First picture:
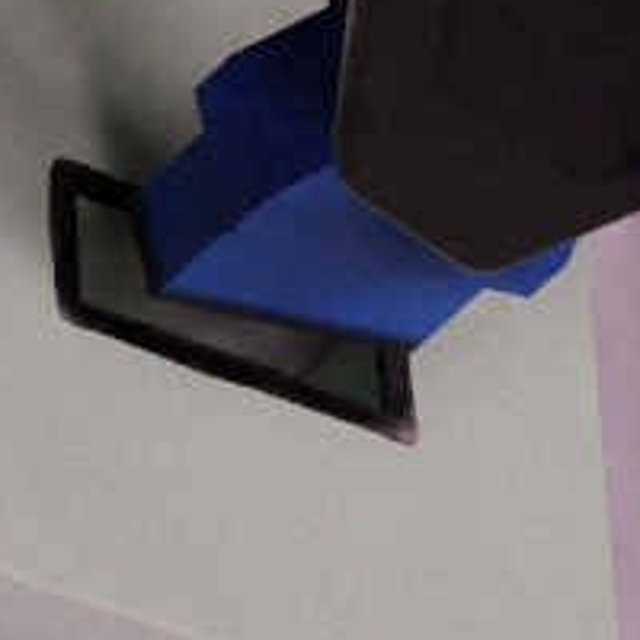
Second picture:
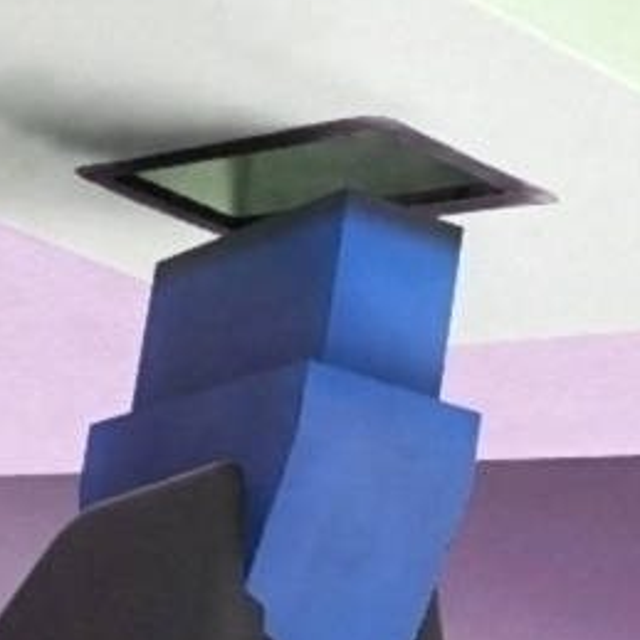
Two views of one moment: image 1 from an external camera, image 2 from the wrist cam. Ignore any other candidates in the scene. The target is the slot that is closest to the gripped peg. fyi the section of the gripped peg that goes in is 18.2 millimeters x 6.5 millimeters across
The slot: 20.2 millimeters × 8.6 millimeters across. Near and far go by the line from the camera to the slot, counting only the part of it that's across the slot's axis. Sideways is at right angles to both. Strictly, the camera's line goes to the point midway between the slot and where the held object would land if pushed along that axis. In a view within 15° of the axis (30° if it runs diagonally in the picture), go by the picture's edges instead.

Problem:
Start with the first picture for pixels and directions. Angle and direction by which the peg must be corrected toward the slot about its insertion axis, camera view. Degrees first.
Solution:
11.3° clockwise
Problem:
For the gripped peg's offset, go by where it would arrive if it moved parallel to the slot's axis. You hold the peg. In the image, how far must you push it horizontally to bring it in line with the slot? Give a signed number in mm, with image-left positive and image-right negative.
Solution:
+0.6 mm
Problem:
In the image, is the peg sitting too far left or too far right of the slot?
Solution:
Right
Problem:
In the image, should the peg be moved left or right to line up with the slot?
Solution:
Left
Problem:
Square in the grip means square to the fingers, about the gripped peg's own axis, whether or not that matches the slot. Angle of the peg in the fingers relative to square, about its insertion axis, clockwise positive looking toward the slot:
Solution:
-13.6°
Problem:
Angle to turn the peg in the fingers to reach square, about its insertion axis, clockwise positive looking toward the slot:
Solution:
+13.6°
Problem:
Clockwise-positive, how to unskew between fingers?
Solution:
+13.6°
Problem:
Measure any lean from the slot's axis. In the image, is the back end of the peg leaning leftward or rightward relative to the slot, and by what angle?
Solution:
Rightward, 2.6°
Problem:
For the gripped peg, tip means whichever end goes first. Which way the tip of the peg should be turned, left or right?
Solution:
It should be turned to the right.
